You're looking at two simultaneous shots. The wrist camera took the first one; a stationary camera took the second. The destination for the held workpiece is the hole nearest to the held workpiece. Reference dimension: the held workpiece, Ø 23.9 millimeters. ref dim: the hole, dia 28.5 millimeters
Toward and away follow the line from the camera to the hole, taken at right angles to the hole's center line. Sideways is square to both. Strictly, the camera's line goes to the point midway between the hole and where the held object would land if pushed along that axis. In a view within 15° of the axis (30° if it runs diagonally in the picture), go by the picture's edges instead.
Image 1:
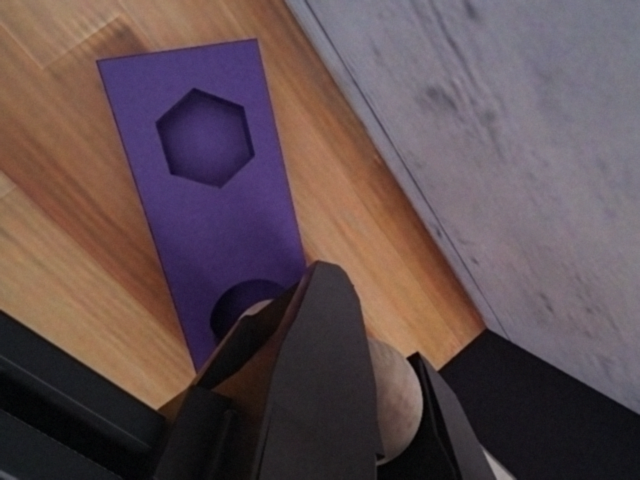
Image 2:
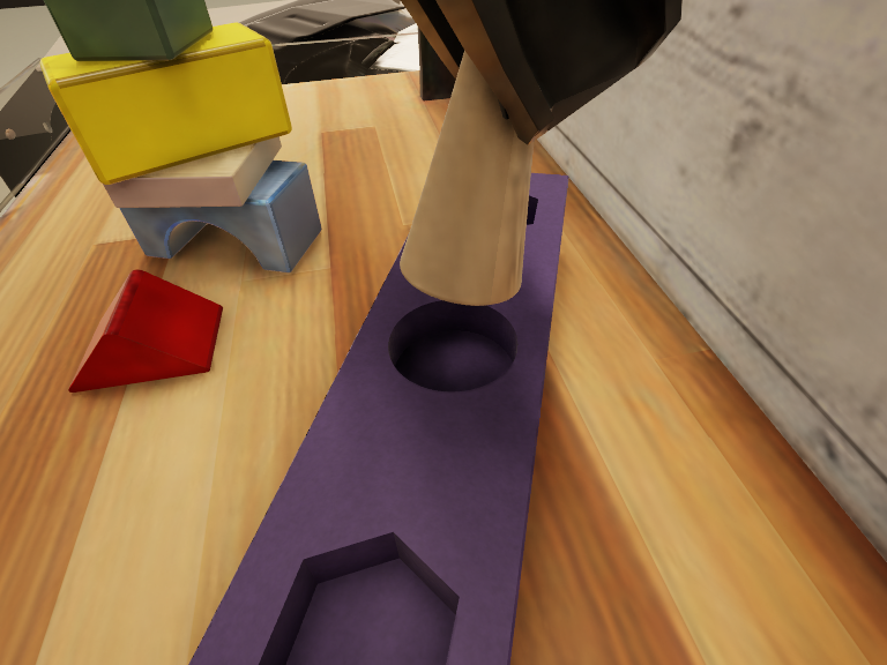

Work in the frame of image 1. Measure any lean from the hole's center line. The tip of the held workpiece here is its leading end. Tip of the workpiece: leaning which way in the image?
Left

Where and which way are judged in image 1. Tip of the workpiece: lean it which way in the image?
Right

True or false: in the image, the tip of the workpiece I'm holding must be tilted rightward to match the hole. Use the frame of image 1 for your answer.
True

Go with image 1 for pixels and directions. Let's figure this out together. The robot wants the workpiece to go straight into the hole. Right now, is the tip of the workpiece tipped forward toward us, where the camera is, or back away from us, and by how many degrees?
Back away from us, 10 degrees.

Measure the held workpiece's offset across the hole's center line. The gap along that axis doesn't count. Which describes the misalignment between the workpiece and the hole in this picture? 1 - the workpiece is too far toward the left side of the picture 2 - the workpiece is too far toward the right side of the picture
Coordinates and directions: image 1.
2
